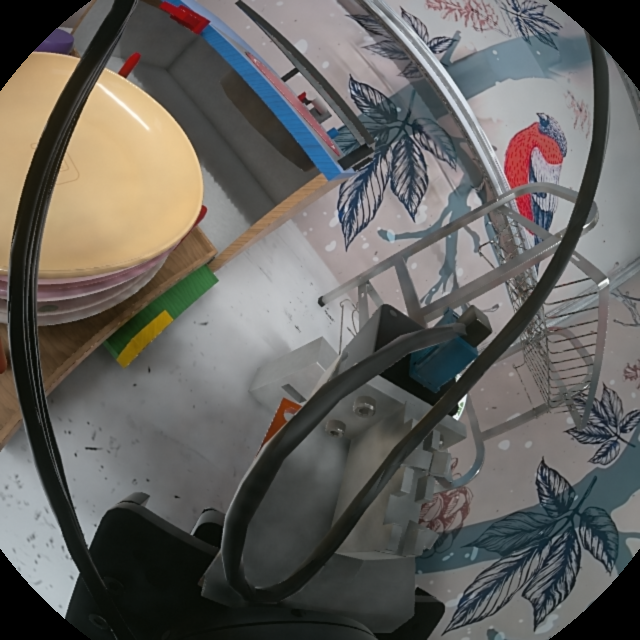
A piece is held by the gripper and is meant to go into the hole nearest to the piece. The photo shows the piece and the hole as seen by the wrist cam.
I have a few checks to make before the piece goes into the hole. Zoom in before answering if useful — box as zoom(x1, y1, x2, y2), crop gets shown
zoom(250, 360, 350, 460)
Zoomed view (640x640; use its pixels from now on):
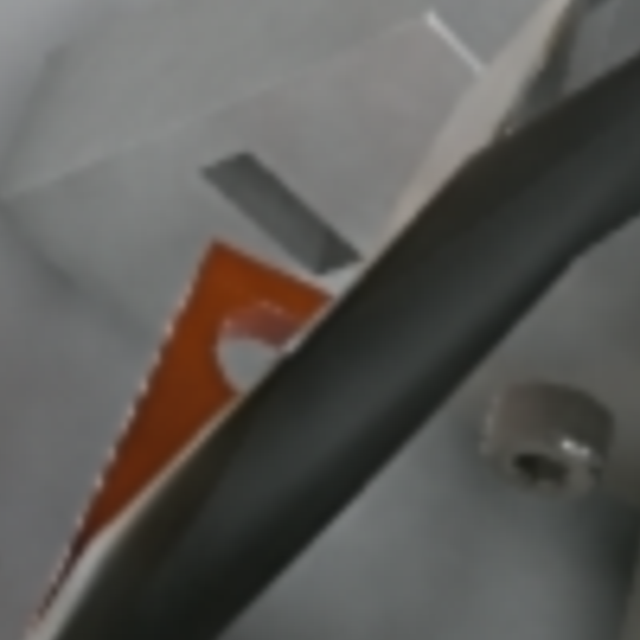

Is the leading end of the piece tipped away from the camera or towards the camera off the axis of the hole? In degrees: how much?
2° away

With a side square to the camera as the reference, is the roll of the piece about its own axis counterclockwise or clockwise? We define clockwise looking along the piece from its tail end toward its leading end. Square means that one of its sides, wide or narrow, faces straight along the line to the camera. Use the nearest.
clockwise

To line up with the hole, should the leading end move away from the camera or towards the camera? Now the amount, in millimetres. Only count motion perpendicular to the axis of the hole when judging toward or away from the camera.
0.6 mm towards

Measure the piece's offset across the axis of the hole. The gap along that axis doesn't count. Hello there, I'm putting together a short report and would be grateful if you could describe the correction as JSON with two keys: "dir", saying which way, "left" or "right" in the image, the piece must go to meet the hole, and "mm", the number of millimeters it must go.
{"dir": "left", "mm": 3.3}

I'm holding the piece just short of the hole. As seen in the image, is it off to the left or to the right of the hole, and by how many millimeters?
To the right, 3.3 mm

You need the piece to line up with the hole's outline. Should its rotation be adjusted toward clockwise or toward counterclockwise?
It should be adjusted toward clockwise.

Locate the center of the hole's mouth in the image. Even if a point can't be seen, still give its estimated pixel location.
[282, 216]

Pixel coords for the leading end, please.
[289, 293]

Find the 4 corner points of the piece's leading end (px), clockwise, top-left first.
[214, 236], [383, 317], [362, 347], [196, 268]

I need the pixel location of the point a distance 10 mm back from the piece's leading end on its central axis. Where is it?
[265, 351]

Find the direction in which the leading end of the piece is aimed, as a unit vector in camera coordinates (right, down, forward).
[0.24, -0.51, 0.83]

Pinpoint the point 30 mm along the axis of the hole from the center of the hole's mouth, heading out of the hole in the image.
[235, 400]

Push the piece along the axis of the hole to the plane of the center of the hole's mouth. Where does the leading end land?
[306, 225]
